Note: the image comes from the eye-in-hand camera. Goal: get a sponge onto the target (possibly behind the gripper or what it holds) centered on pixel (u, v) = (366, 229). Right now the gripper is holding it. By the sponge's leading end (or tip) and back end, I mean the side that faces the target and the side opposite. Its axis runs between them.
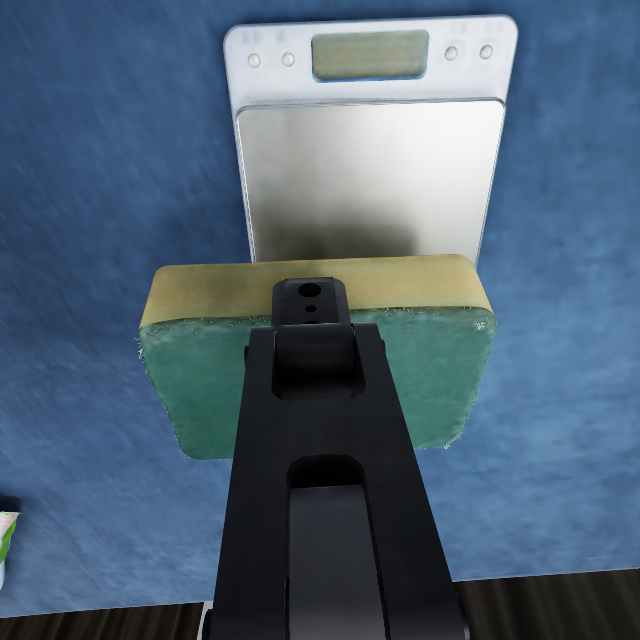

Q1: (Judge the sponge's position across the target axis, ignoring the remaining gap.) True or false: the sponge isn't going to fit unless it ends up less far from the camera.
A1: True
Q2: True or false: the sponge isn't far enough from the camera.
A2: False
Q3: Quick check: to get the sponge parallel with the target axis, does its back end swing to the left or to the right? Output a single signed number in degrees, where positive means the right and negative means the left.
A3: -3
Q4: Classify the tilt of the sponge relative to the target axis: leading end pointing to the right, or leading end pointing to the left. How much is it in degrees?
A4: 3 degrees left
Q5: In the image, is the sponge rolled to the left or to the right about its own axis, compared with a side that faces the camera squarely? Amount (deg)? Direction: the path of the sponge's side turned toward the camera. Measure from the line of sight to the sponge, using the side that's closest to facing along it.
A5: 3 degrees right
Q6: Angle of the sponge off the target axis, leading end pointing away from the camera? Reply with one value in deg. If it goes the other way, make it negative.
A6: -6
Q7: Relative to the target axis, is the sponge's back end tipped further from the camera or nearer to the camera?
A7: Further
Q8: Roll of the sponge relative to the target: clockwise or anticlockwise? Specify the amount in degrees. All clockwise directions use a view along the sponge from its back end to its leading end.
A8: 1 degree clockwise
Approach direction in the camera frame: [0.01, -0.57, 0.82]
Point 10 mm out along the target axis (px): (368, 239)
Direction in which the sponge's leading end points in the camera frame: [-0.05, -0.64, 0.77]
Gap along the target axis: 39.7 mm
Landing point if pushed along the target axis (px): (319, 284)
